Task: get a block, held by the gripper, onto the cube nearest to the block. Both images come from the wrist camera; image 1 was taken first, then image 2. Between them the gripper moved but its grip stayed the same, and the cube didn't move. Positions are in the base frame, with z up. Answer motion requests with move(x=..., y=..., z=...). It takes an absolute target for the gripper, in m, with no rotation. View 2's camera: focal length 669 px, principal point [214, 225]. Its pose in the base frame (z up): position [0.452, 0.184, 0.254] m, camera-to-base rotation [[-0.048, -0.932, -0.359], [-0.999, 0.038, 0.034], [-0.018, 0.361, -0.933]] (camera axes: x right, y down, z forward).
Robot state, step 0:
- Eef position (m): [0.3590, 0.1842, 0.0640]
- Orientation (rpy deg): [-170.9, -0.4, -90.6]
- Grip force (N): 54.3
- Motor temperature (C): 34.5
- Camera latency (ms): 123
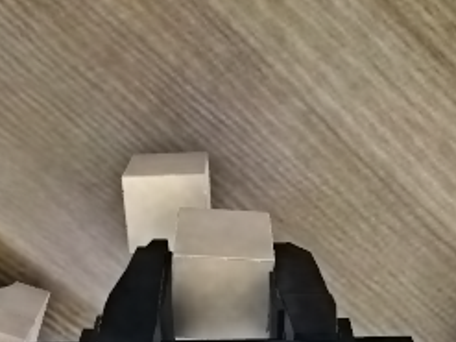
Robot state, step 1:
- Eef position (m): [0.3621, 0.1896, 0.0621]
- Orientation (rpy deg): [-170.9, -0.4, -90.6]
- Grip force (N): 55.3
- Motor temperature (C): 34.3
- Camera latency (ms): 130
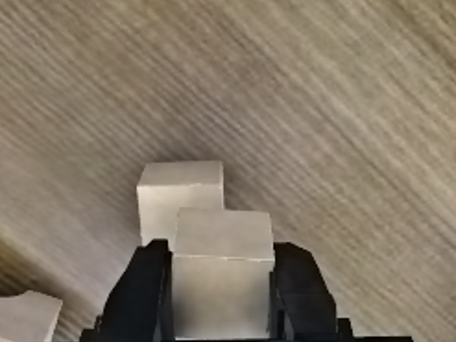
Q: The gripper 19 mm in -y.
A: move(x=0.3621, y=0.1706, z=0.0621)
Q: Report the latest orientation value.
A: [-170.9, -0.4, -90.6]
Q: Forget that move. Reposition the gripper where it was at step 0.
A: move(x=0.3590, y=0.1842, z=0.0640)
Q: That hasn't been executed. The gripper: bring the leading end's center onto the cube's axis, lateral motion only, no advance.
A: move(x=0.3631, y=0.2041, z=0.0621)
